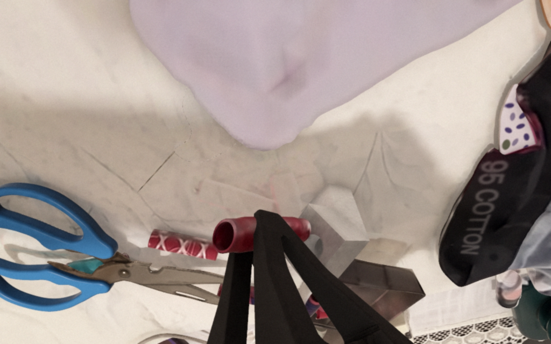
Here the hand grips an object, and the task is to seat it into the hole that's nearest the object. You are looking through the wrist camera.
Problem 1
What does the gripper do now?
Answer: Swing the object's tail end 4° toward the top of the picture, pivoting on its leading end. Move the object 9.7 mm toward the bottom of the picture and 2.0 mm to the near side. Then slide it straight in.

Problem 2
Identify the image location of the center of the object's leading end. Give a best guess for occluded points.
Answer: [300, 230]

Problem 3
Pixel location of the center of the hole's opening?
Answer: [310, 248]

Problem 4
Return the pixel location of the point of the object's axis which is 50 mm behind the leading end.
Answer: [236, 235]

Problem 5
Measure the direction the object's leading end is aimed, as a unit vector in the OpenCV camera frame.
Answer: [0.61, 0.12, 0.78]

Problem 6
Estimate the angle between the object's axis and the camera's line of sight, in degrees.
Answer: 33°

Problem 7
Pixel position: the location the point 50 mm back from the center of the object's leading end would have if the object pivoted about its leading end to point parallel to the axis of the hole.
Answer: [235, 226]

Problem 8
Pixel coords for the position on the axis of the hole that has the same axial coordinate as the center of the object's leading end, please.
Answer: [303, 248]

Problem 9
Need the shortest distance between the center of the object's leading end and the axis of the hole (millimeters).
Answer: 9.9 mm
